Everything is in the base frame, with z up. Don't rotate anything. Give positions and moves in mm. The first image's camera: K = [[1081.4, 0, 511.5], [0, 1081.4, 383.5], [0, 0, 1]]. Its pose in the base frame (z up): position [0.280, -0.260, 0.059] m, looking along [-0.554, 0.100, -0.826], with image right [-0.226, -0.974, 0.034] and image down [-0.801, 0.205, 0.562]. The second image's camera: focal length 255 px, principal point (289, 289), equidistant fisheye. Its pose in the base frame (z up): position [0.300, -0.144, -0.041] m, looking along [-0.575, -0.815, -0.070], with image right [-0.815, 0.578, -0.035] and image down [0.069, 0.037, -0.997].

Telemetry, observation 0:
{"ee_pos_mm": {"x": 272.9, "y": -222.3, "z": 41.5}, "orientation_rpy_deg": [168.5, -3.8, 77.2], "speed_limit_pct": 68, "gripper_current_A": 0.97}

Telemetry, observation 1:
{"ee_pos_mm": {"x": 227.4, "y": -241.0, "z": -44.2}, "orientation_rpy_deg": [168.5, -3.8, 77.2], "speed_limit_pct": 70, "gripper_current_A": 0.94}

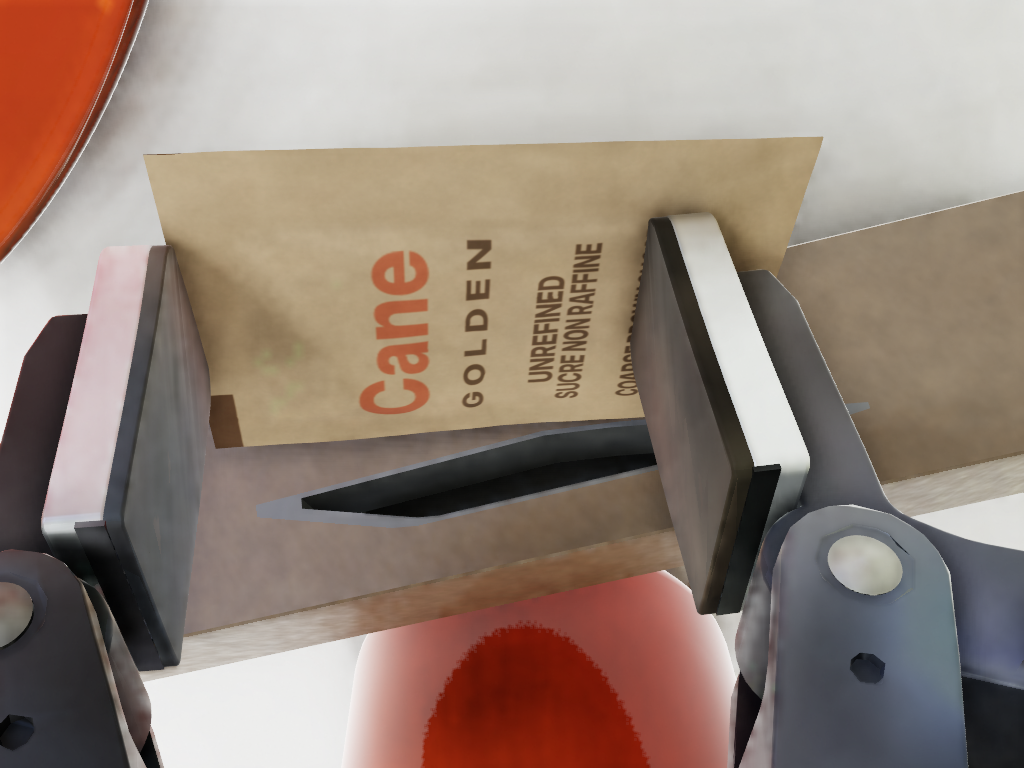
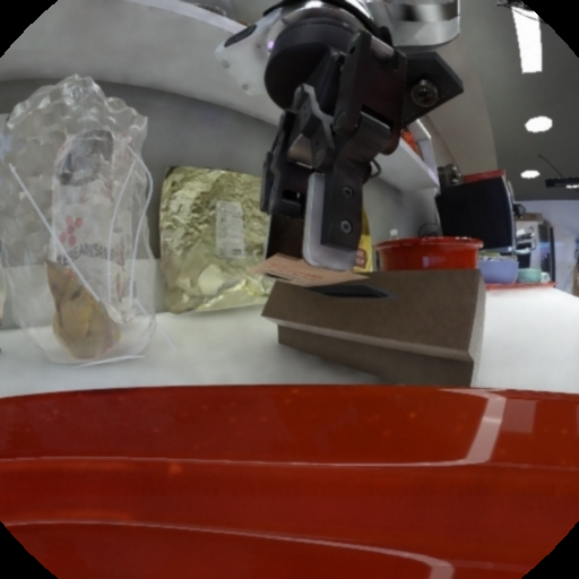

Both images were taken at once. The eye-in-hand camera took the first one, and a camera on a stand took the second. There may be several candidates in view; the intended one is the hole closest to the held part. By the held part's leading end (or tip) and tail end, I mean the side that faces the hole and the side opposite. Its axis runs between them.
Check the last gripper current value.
0.94 A

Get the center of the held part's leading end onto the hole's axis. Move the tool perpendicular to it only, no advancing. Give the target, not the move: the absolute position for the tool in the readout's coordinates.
{"x": 226.7, "y": -248.0, "z": -43.1}

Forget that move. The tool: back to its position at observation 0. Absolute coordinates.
{"x": 272.9, "y": -222.3, "z": 41.5}
